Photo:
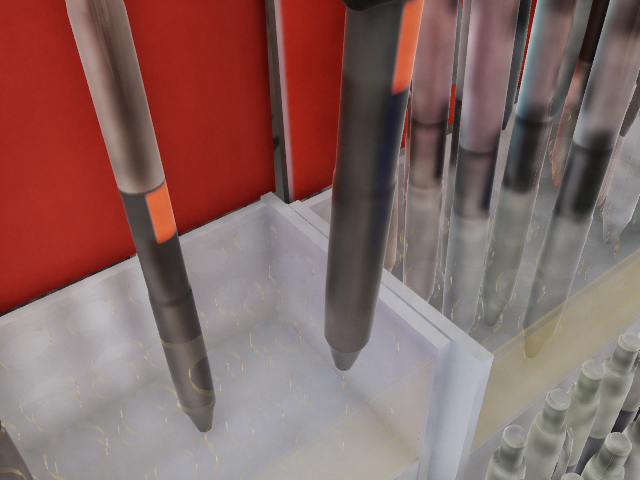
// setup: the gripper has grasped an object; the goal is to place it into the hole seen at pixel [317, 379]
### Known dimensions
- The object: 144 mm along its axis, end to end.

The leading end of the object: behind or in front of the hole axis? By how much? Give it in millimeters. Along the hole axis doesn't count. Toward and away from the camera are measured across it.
Behind, 1 mm

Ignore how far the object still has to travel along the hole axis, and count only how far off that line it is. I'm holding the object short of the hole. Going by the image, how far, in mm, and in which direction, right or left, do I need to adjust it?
6 mm, left

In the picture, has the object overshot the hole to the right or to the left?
It has overshot to the right.
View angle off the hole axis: 36°
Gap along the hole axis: 3 mm
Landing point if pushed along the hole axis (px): [343, 375]
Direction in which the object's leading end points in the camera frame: [-0.04, 0.69, 0.72]
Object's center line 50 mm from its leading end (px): [361, 210]
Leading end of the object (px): [343, 366]

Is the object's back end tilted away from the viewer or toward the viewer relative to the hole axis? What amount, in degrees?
Toward, 5°

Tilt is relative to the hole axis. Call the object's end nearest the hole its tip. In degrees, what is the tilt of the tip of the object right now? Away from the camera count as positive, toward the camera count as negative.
+5°

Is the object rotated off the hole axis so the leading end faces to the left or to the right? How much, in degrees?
Left, 3°
